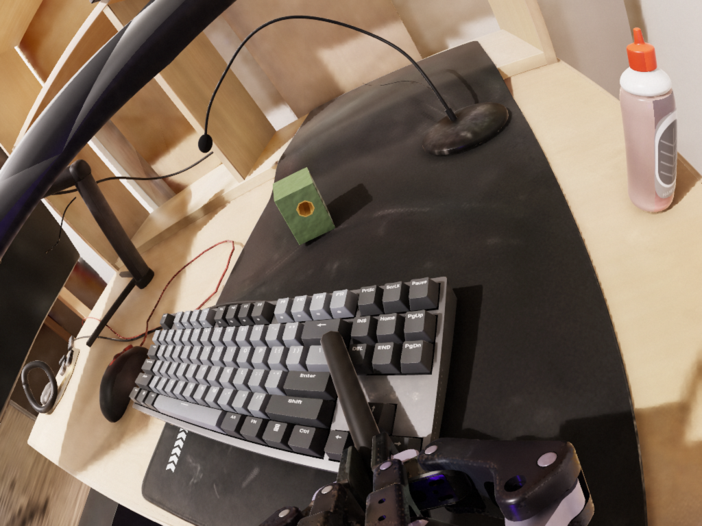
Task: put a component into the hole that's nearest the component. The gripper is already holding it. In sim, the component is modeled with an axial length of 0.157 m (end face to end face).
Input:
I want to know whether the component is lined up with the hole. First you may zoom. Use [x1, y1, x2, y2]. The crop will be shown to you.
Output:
[160, 130, 480, 450]
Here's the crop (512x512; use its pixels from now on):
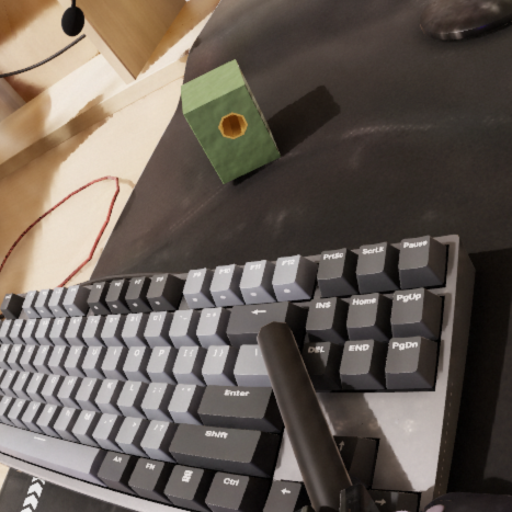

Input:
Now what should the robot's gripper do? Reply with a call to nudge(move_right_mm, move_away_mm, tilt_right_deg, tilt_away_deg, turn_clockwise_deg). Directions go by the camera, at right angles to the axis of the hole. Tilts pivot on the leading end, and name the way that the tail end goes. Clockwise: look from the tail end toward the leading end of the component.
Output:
nudge(7.3, -4.4, -3, -1, 0)
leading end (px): [273, 332]
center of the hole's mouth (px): [233, 125]
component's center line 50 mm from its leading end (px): [307, 428]
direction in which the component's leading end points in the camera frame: [-0.28, -0.54, 0.79]
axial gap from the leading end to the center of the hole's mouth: 185.6 mm
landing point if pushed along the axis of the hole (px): [224, 134]
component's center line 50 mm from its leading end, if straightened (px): [299, 430]
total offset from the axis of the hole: 8.5 mm
